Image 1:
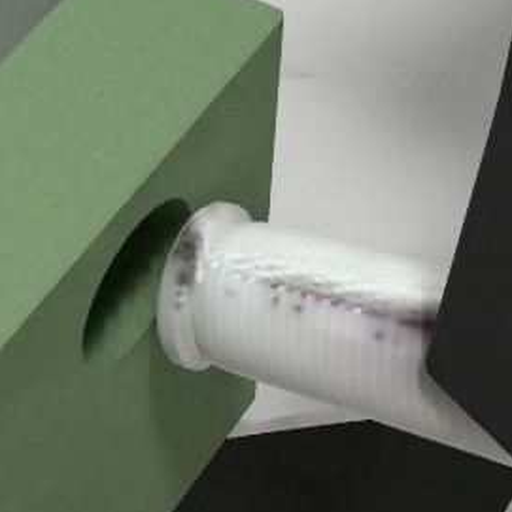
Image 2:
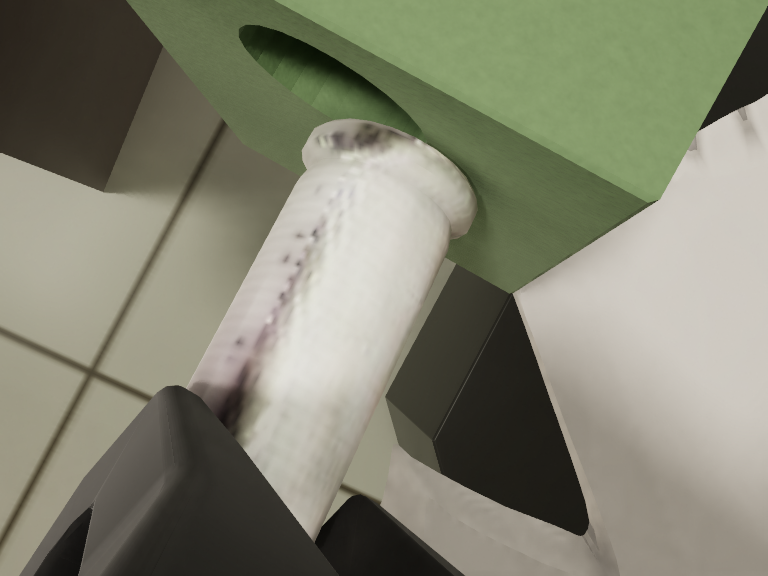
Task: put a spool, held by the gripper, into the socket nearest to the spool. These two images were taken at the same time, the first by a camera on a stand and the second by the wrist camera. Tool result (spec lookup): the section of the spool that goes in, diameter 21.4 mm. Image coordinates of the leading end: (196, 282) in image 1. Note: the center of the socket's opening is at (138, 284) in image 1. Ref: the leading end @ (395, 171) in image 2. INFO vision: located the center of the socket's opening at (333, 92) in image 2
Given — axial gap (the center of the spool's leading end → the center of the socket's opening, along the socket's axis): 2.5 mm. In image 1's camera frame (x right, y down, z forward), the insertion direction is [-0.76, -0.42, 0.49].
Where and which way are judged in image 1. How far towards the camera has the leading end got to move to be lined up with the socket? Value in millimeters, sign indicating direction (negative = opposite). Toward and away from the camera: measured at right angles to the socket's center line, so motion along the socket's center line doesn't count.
11.6

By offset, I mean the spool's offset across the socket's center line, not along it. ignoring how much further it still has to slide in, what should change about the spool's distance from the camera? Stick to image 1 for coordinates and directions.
make it closer

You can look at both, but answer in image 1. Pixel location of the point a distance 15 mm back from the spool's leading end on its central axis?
(307, 313)

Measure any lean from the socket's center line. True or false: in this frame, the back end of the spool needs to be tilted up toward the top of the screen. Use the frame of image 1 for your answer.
False

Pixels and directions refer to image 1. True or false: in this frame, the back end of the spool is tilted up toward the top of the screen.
True

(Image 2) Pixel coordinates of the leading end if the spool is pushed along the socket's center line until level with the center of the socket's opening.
(406, 152)

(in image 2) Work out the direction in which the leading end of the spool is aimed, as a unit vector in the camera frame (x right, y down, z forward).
[0.40, -0.87, 0.28]

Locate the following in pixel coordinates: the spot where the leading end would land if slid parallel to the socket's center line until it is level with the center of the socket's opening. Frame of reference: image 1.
(179, 272)

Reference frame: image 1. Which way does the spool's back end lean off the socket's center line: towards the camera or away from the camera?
towards

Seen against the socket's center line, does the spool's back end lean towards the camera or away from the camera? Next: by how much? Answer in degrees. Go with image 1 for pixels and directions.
8 degrees towards

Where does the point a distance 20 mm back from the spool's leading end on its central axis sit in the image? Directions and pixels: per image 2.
(323, 321)

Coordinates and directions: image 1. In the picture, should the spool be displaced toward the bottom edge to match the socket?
Yes

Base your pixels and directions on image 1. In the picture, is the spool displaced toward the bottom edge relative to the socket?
No

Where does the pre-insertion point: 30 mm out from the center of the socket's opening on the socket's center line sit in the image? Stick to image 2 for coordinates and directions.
(191, 333)

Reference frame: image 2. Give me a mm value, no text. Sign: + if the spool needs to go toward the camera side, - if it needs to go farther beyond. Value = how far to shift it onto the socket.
6.3

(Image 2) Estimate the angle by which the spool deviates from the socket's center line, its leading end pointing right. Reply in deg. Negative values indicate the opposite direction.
-3

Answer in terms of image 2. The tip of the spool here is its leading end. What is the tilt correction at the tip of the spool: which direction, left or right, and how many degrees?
Right, 3°
